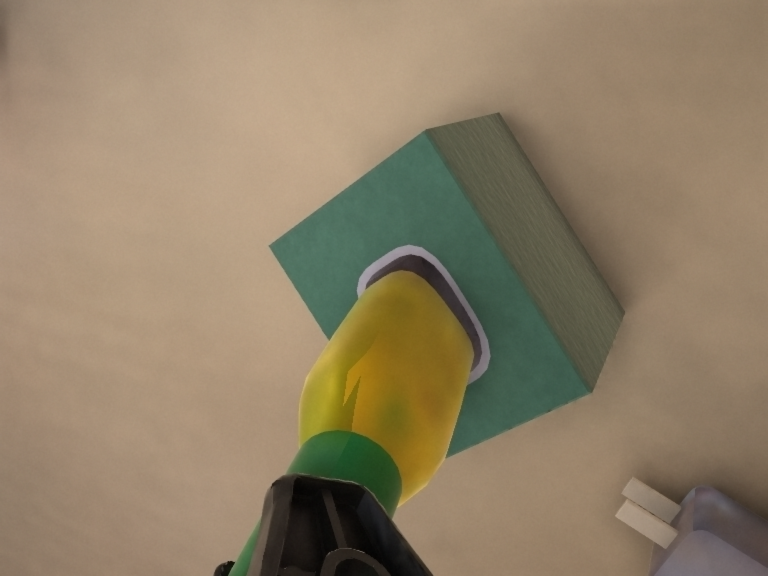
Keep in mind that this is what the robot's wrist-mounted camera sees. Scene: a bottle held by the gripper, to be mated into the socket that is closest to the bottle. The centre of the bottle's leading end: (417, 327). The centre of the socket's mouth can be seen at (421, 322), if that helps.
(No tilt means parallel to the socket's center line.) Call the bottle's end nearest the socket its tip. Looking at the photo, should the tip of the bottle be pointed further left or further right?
It should be pointed further right.

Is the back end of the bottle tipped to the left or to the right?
right

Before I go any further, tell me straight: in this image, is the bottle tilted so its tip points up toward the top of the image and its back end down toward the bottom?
Yes
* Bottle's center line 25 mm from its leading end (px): (392, 382)
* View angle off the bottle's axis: 28°
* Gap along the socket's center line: 4 mm
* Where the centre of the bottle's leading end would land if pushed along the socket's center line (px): (424, 321)
